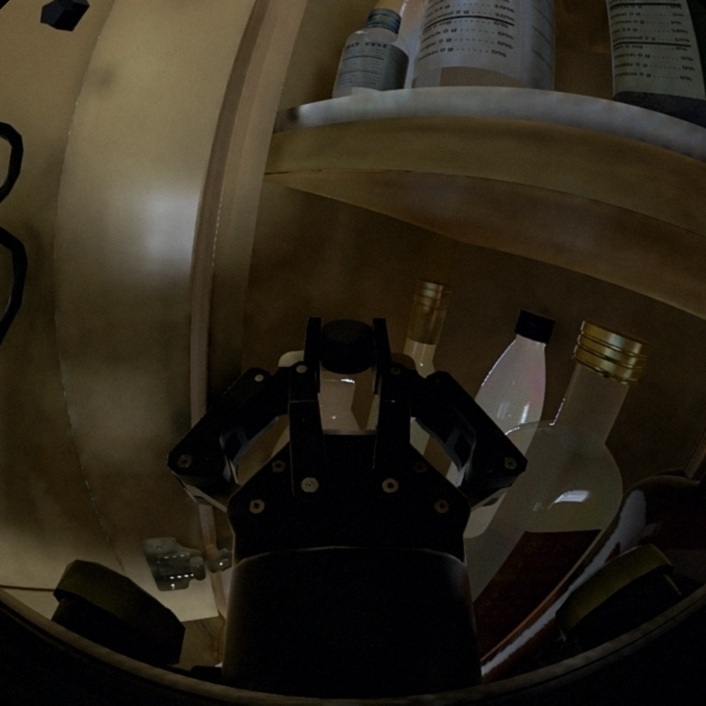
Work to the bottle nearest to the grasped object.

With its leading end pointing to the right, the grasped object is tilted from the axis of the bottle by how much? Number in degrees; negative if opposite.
7.6
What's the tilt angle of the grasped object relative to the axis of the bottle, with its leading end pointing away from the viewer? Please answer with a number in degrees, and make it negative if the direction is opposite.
10.9
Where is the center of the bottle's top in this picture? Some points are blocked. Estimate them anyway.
(334, 380)
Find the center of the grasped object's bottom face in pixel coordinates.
(346, 360)
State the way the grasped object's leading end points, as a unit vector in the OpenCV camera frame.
[-0.04, 0.87, 0.49]
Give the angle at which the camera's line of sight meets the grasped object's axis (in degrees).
59.4
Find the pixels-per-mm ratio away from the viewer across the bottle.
0.7
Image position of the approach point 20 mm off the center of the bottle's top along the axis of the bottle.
(339, 347)
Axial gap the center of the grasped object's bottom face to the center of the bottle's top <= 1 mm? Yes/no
no
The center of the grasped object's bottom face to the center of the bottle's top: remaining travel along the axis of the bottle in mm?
13.1 mm
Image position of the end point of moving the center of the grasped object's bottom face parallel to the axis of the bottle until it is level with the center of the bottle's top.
(342, 381)
